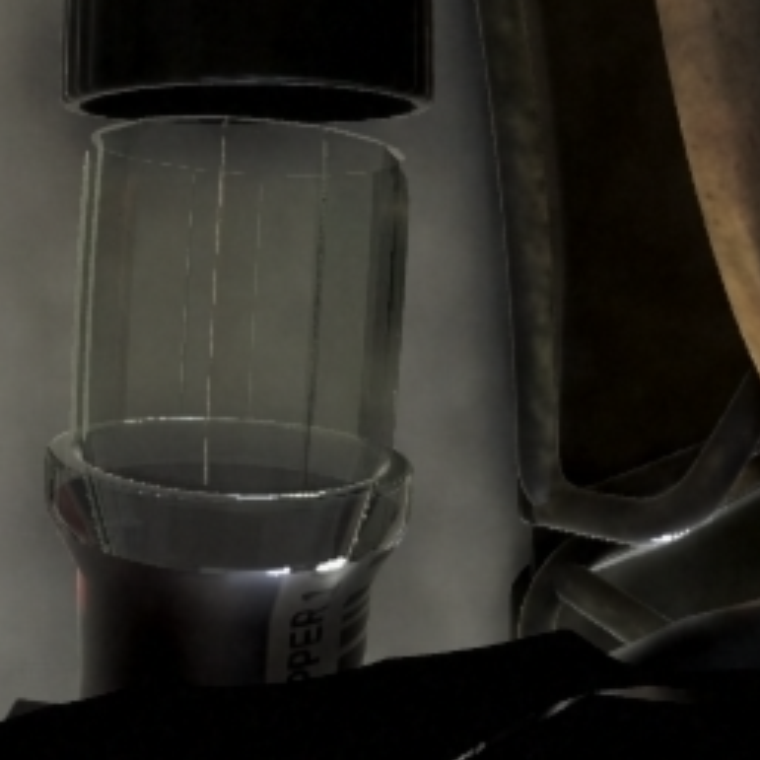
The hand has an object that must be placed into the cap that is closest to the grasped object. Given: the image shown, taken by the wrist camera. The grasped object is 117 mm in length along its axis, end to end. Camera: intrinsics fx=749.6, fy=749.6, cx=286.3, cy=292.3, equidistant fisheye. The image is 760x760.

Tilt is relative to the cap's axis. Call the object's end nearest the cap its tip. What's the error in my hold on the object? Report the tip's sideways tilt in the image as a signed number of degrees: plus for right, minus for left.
4°
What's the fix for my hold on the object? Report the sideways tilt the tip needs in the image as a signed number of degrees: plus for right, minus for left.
-4°
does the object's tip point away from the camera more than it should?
yes
